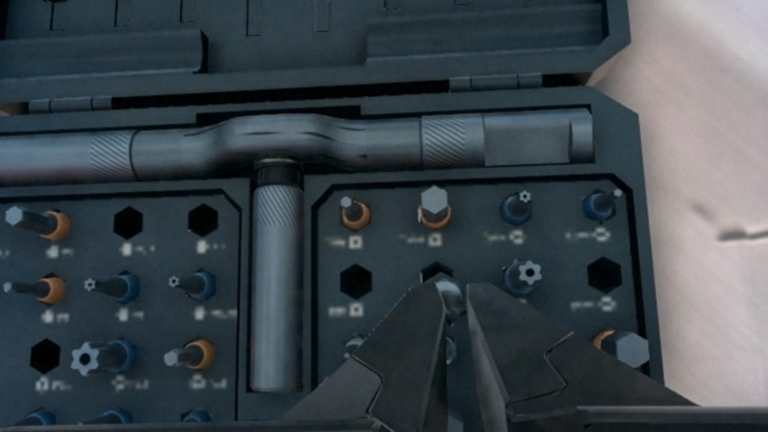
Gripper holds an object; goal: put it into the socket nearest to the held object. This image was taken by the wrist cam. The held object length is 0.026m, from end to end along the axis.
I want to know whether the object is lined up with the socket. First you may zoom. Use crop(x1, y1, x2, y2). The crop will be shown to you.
crop(380, 200, 510, 330)
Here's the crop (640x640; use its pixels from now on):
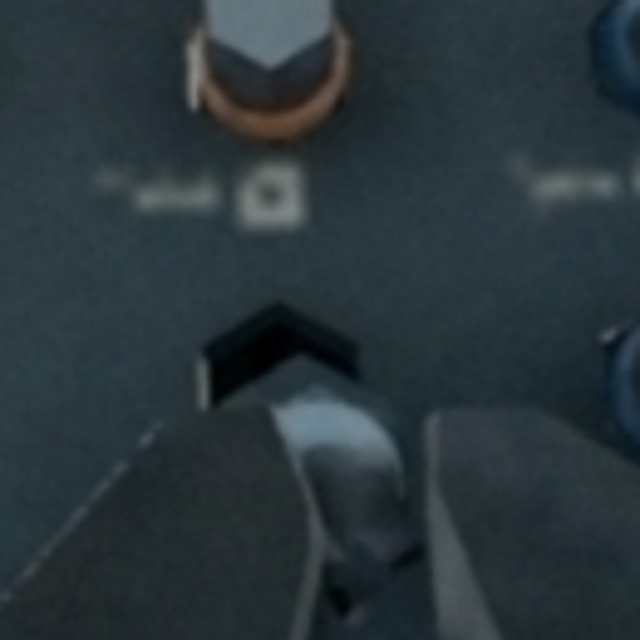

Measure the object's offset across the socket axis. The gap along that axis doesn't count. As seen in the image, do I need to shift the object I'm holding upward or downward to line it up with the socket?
upward

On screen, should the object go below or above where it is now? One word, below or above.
above

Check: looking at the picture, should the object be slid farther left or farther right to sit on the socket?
Farther left

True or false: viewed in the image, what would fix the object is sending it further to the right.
False

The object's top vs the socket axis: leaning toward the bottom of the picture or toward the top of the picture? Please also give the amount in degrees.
Down, 12°

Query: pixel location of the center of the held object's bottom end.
(302, 443)

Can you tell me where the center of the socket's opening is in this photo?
(281, 390)

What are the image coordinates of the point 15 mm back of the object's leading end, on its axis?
(332, 511)

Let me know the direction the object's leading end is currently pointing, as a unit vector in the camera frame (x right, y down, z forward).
[0.02, -0.04, 1.00]

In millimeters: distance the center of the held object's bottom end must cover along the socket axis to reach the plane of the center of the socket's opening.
Hard to tell when looking along the axis: probably 6 to 20 mm. A look from the side would settle it.

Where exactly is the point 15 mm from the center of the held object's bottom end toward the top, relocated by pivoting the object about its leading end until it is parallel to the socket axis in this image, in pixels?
(304, 421)

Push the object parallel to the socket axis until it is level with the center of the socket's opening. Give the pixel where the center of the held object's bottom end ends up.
(300, 460)
